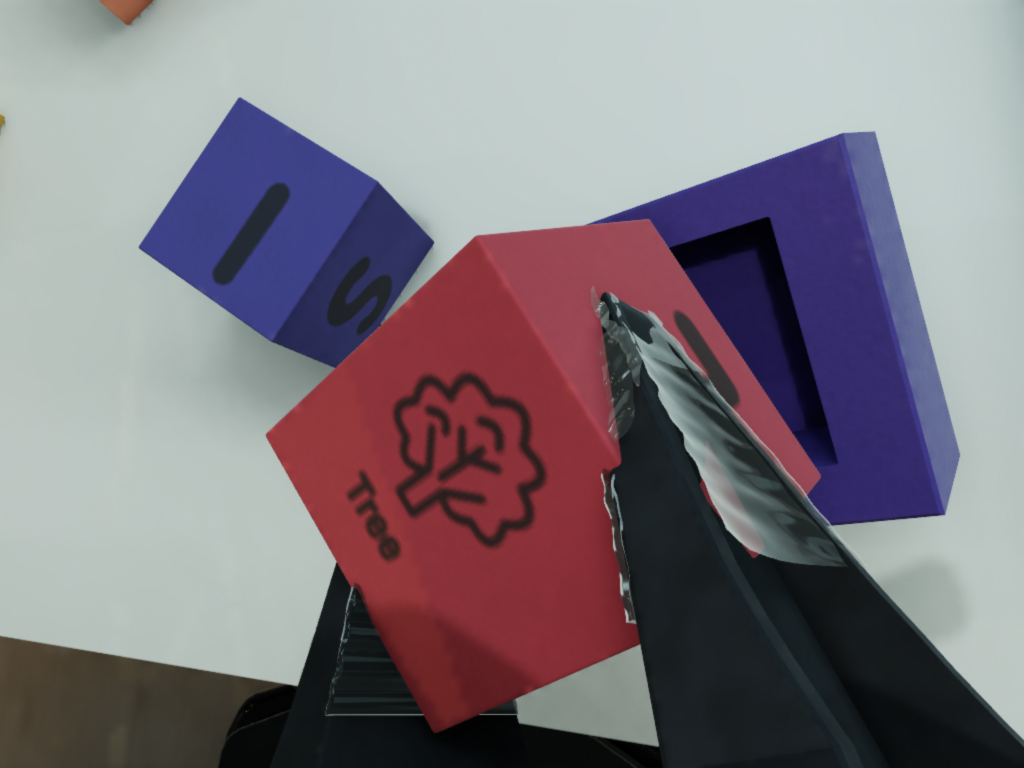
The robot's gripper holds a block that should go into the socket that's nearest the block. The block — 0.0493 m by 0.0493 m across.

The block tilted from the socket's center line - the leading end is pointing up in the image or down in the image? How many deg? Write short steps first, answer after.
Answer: Leading end at (620,418)
30 mm back along its center line: (531,466)
If it were straight, that would be at (534,477)
The difference has a component of 10.3 px up in the image
At about 6.32 px/mm, that's 10.3 / 6.32 = 1.6 mm
Its tail end leans asin(1.6 / 30) = 3° that way, so its leading end points down in the image
So: Down, 3°

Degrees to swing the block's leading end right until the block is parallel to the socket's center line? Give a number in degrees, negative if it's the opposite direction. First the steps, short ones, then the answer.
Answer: Leading end at (620,418)
30 mm back along its center line: (531,466)
If it were straight, that would be at (534,477)
The difference has a component of 3.6 px left
At about 6.1 px/mm, that's 3.6 / 6.1 = 0.6 mm
Its tail end leans asin(0.6 / 30) = 1° that way, so its leading end points right
So: -1

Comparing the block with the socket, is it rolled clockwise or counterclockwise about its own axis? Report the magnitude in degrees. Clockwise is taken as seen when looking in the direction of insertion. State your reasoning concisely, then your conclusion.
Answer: Across its leading end, its midline runs from (545,301) to (697,540)
Matched to the socket, that would run from (582,282) to (657,551)
So it's rolled about 19° counterclockwise
So: Counterclockwise, 19°

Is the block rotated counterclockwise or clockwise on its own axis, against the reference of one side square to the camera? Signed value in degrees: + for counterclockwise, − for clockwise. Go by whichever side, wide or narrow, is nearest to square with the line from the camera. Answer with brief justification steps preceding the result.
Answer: Across its leading end, its midline runs from (545,301) to (697,540)
Square to the camera, that would run from (552,296) to (689,543)
So it's rolled about 4° counterclockwise
So: +4

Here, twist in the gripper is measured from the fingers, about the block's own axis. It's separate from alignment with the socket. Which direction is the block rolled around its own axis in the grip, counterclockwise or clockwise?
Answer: Counterclockwise

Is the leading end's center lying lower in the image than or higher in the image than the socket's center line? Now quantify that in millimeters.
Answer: Lower, 0.5 mm
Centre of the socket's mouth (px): (685,368)
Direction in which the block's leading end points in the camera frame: [0.54, -0.20, 0.82]
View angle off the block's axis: 29°
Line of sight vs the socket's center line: 25°
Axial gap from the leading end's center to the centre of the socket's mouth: 33.9 mm
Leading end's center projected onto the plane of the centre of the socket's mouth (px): (687,371)
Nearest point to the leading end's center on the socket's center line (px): (617,415)
